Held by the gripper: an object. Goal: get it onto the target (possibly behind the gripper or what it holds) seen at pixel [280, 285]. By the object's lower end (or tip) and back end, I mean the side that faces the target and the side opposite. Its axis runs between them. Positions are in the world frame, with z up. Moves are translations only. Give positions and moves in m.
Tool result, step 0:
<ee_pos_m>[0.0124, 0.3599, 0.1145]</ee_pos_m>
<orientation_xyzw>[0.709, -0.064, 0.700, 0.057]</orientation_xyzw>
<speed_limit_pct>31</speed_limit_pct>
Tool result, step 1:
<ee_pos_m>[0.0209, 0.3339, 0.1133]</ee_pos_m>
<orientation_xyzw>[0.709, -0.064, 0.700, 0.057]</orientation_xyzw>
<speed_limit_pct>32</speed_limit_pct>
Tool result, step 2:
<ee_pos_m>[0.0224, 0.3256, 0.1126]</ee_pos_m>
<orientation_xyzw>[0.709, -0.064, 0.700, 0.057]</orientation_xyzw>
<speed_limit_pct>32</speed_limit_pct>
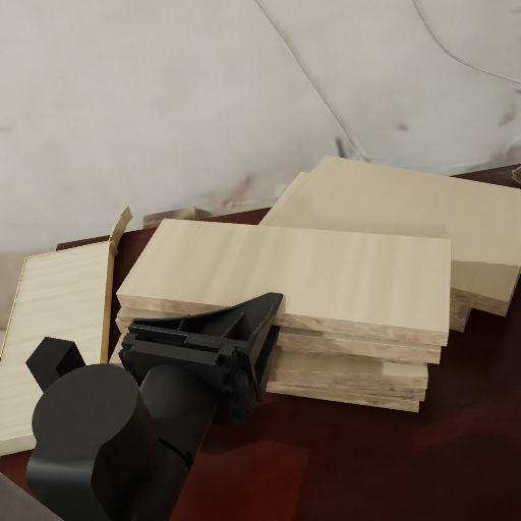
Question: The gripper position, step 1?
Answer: [0.0209, 0.3339, 0.1133]
